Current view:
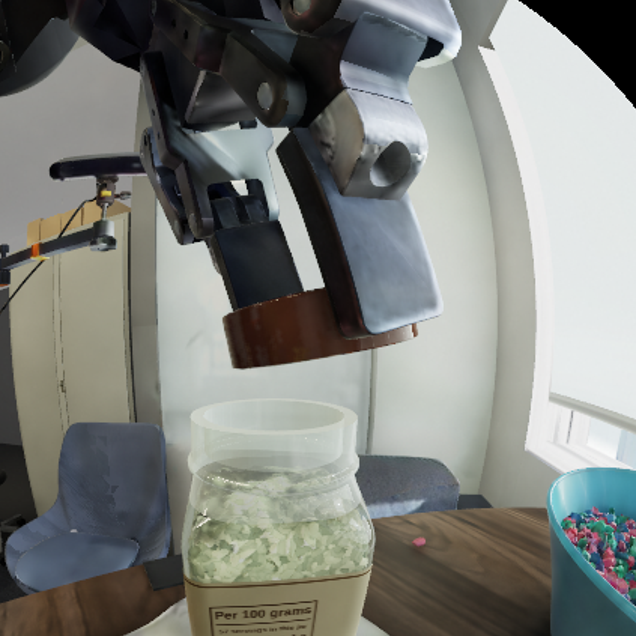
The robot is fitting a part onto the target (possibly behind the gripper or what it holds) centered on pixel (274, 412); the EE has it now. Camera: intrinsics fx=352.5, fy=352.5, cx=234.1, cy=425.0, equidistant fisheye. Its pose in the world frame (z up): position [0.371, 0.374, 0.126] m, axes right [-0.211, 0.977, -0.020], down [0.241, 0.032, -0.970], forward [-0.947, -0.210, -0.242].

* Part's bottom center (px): [325, 349]
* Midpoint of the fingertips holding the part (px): [330, 343]
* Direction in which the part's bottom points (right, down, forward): [0.22, 0.95, 0.24]
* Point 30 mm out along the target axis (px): [272, 278]
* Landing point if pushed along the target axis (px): [324, 408]
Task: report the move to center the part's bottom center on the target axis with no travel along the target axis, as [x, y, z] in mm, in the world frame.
[6.8, -11.5, 0.0]
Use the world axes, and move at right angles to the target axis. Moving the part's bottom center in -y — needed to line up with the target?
Yes
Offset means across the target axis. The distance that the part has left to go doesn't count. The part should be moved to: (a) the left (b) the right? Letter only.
a
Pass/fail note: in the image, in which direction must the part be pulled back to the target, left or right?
Left
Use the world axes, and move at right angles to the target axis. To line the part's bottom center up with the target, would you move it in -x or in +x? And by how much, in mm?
+x, 6.8 mm
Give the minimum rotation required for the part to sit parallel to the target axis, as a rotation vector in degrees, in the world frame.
[-11, -2, 0]
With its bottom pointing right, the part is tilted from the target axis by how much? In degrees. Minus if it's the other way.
+11
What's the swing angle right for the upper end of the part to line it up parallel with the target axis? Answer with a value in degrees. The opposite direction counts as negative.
+11
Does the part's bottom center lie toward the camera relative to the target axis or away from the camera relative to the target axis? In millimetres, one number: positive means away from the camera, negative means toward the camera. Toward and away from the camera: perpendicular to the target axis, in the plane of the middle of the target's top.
+6.5
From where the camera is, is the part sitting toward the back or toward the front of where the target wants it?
back
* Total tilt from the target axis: 12°
